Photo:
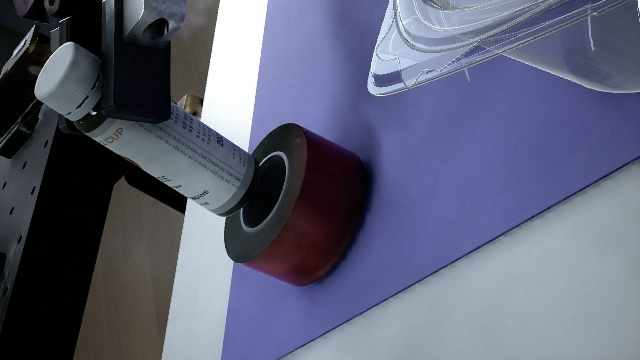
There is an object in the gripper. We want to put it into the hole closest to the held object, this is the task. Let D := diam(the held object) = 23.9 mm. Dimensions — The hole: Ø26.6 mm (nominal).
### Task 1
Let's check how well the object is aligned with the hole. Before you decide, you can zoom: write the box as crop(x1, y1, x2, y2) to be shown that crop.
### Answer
crop(50, 0, 410, 360)
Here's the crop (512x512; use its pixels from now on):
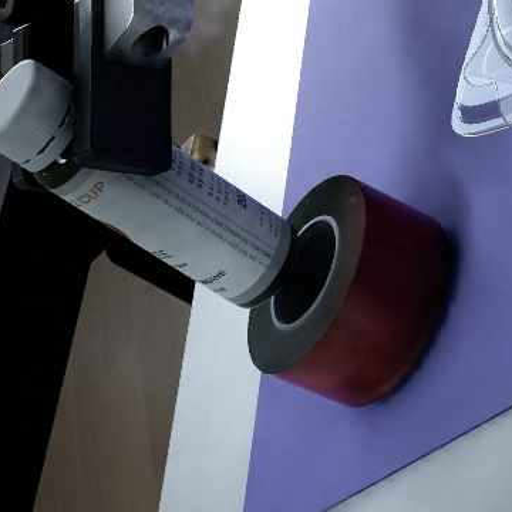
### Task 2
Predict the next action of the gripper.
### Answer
Tilt the object's rear end 8.2° toward the bottom of the picture and 5.9° to the far side, pivoting on its leading end. Move the object 2.4 mm toward the top of the picture and 4.0 mm to the near side. Then guide it straight in.
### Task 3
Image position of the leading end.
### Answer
[268, 267]
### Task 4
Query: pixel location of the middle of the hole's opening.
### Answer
[304, 272]
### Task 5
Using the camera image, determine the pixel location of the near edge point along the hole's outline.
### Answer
[325, 281]
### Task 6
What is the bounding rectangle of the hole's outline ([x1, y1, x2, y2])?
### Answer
[273, 221, 335, 324]
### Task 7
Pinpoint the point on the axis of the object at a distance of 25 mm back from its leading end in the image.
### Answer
[190, 217]
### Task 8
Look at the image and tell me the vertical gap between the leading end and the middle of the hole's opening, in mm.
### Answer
7.2
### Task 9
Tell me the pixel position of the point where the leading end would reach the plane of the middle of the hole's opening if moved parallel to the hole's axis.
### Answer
[293, 278]
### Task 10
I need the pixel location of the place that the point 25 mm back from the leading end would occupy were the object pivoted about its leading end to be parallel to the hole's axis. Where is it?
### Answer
[179, 229]
